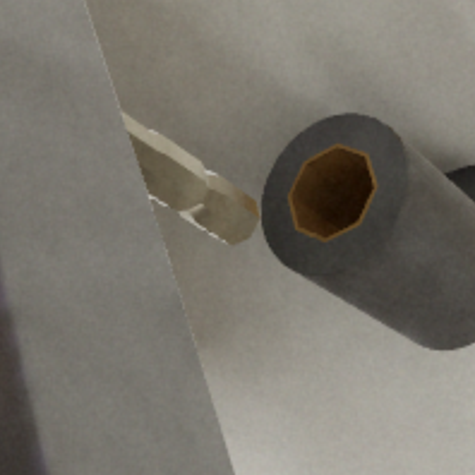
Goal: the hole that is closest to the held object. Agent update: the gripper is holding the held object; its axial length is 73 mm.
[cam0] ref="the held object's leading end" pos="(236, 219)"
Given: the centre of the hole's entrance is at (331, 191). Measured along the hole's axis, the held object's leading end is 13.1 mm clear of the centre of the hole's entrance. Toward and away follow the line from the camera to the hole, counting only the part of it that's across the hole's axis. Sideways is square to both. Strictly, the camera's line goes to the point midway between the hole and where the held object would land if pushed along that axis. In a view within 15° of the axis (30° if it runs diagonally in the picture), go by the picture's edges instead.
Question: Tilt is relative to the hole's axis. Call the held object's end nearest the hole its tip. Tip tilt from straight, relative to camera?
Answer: 4.0° away from the camera.

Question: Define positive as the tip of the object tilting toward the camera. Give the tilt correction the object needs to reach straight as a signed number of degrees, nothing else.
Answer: 4.0

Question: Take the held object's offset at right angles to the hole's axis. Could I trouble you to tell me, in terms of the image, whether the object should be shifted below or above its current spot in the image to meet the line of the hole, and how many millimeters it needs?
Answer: Above, 9.2 mm

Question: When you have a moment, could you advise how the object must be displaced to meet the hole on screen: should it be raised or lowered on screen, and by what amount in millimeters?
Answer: Raised, 9.2 mm
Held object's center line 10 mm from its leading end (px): (191, 189)
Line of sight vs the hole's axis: 37.6°
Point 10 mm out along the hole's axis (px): (290, 162)
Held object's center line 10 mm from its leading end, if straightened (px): (186, 189)
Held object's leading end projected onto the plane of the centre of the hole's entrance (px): (294, 255)
